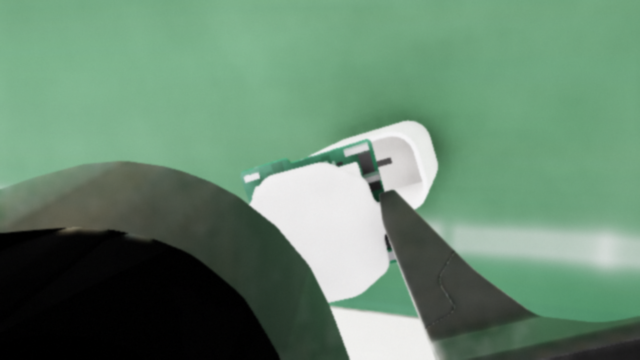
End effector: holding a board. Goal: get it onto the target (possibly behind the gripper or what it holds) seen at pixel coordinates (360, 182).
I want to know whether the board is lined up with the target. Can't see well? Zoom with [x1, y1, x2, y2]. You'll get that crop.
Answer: [180, 90, 450, 360]
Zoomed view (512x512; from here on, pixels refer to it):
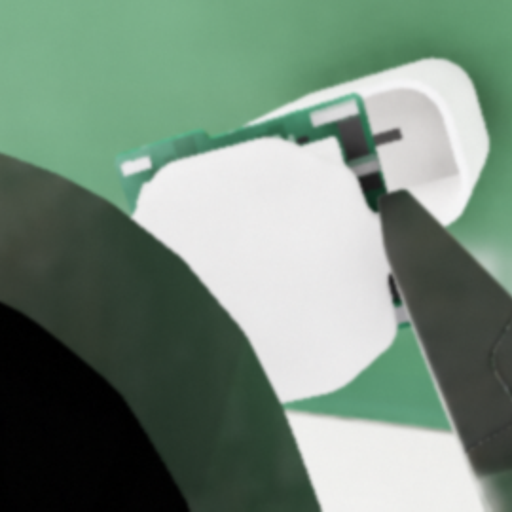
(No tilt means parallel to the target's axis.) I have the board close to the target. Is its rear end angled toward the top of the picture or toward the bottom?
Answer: Bottom
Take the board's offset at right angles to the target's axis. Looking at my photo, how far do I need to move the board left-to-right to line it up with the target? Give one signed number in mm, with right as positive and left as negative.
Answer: +2 mm
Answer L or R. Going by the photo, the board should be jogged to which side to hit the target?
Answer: R
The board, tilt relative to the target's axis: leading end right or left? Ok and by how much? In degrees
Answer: 13° left
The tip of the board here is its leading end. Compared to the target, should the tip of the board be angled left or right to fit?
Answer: Right.
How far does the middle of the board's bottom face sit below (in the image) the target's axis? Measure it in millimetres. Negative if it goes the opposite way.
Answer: 3
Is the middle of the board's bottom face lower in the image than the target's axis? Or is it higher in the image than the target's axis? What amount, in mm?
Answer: 3 mm lower
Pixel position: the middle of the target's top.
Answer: [343, 174]
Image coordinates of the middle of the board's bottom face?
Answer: [272, 246]
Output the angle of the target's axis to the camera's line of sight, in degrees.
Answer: 17
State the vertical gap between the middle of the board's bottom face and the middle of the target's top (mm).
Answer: 37
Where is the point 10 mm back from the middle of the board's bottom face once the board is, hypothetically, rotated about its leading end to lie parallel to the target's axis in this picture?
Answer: [251, 266]
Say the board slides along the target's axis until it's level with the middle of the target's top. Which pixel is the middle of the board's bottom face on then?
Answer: [331, 191]
